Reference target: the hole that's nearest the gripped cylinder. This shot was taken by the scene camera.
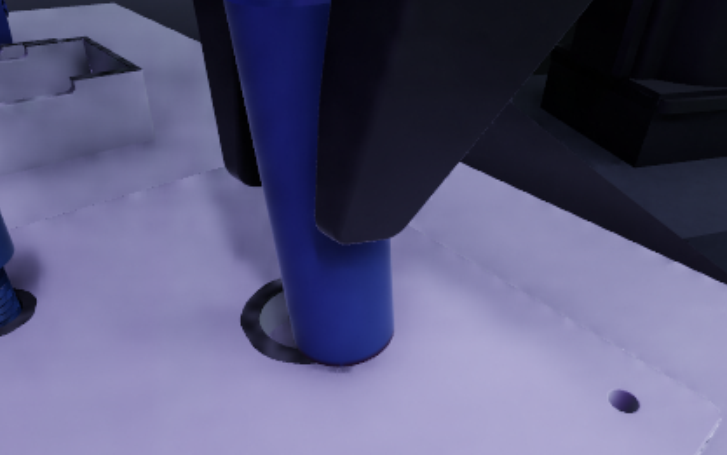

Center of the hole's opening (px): (310, 313)
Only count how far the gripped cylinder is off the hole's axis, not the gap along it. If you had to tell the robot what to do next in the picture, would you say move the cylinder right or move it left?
I'd say move it left.
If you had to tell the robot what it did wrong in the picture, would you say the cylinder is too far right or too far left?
I'd say it's too far right.
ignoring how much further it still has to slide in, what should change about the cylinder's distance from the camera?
make it farther
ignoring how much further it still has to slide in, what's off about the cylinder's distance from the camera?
it's too close
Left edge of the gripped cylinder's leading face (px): (294, 335)
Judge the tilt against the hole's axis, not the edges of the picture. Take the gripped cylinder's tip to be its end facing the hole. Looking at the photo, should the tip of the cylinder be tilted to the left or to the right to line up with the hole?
To the left.
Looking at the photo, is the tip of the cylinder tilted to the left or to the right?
To the right.
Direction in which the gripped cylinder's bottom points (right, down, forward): [0.04, 0.79, 0.61]
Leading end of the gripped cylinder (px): (344, 331)
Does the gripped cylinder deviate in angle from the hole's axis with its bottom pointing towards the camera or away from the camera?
Away
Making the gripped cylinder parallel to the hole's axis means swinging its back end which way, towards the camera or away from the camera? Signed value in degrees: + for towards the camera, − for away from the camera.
-2
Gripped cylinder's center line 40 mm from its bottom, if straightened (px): (350, 68)
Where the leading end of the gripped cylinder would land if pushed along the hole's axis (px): (344, 338)
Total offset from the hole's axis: 0.008 m
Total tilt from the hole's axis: 6°
